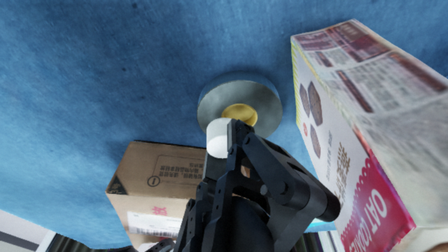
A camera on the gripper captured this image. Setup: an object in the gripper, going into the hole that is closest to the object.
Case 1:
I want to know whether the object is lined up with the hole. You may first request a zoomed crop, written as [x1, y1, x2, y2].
[160, 70, 270, 180]
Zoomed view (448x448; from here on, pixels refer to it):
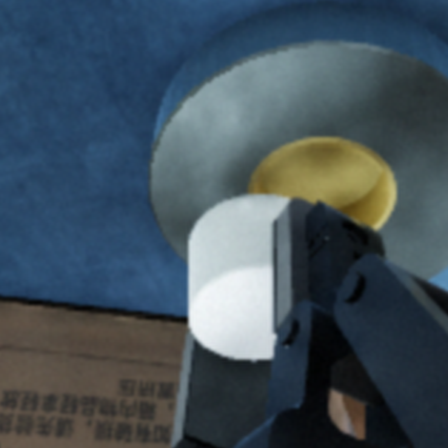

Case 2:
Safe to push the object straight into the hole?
Not yet. Swing the object's tail end 7° left and 3° closer to the camera, pivoting on its leading end. Shift the object 16.6 mm right. Then slide it straight in.

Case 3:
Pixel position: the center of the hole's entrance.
(321, 197)

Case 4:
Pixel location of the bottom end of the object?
(254, 239)

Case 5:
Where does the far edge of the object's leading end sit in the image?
(256, 282)

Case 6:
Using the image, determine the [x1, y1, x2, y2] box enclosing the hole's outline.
[253, 142, 390, 245]

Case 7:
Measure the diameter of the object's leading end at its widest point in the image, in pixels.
130 px

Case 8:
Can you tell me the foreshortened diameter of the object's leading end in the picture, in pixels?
89 px

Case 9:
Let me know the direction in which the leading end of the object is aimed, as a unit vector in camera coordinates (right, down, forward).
[-0.11, -0.71, 0.69]

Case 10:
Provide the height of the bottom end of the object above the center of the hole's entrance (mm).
15.1 mm

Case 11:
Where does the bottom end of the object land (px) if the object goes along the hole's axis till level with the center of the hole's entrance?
(255, 198)
